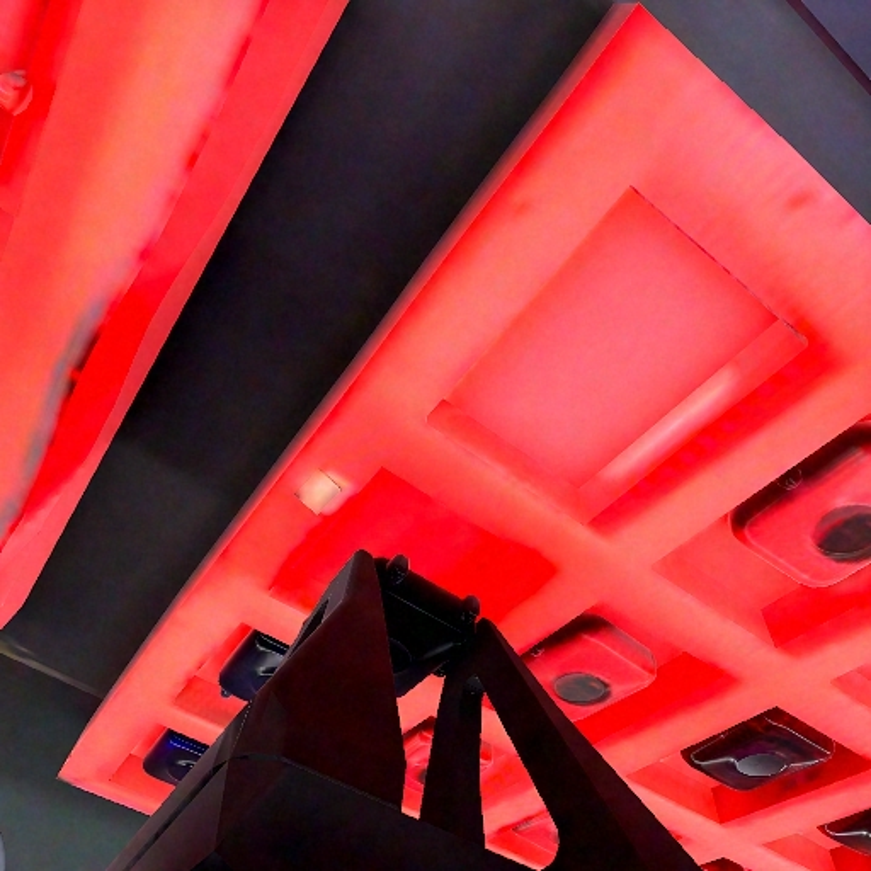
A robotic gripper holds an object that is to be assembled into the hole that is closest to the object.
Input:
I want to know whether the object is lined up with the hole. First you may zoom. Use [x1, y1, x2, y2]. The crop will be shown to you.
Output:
[160, 310, 700, 850]
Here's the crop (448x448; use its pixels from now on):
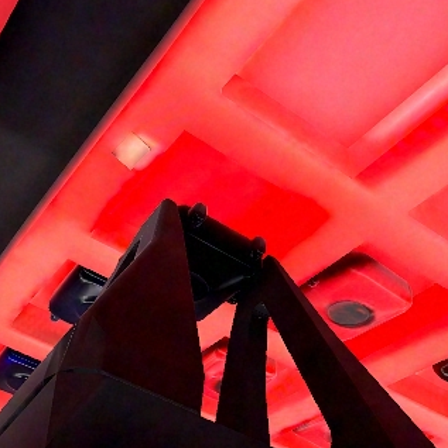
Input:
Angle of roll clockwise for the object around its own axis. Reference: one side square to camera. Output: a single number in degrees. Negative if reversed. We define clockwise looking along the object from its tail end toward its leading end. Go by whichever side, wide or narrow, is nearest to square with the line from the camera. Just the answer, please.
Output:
26
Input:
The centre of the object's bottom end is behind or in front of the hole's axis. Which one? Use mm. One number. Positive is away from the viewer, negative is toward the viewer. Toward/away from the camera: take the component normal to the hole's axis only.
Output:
5.2
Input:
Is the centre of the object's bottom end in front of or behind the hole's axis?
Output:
Behind
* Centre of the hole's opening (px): [195, 223]
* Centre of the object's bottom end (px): [188, 257]
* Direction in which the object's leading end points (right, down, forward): [0.08, -0.54, 0.84]
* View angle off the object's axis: 51 degrees
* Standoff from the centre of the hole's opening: 9.7 mm
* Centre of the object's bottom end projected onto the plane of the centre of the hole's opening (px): [193, 233]
